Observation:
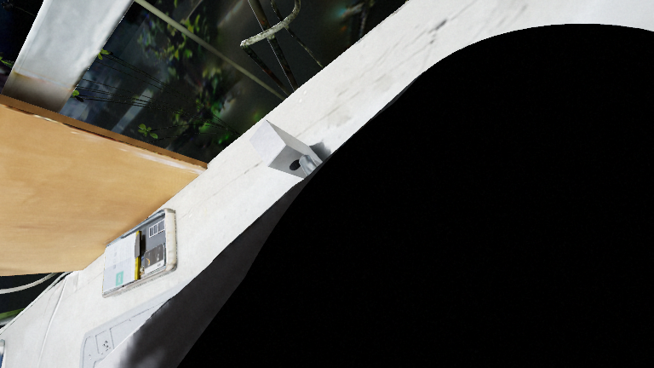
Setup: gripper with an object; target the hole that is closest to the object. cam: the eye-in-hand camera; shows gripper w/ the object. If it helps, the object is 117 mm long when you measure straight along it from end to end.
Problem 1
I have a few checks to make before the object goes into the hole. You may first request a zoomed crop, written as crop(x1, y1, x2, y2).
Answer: crop(230, 100, 330, 200)
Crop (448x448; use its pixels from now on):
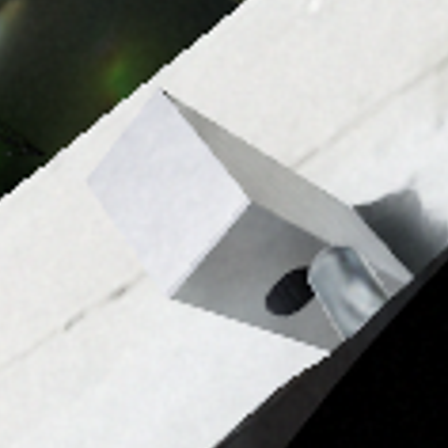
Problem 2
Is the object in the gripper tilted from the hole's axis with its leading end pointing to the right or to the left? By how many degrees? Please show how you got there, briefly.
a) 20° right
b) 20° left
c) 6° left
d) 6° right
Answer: Leading end at (331, 261)
10 mm back along its center line: (358, 305)
If it were straight, that would be at (367, 305)
The difference has a component of 7.4 px to the left
At about 6.87 px/mm, that's 7.4 / 6.87 = 1.1 mm
Its back end leans asin(1.1 / 10) = 6° that way, so its leading end points to the right
=> d
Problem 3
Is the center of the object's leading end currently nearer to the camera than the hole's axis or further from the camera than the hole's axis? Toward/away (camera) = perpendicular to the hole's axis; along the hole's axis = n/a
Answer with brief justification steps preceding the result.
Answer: Leading end at (331, 261), hole at (294, 292)
Gap along the axis ≈ 5.3 mm
Pushed straight in, it lands at (313, 239)
Its miss has a component of 29.3 px nearer to the camera
Scale that way ≈ 3.8 px/mm
Offset = 29.3 / 3.8 = 7.7 mm
=> Nearer
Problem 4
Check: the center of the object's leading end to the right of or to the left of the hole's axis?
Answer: Right
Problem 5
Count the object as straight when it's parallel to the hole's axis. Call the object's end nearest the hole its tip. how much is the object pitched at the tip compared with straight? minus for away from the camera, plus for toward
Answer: -8°
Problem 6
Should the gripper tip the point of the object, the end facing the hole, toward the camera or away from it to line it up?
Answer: Toward the camera
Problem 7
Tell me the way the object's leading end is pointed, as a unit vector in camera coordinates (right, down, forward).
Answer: [-0.46, -0.71, 0.54]
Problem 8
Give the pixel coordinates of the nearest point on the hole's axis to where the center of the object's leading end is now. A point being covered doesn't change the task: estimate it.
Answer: (311, 314)
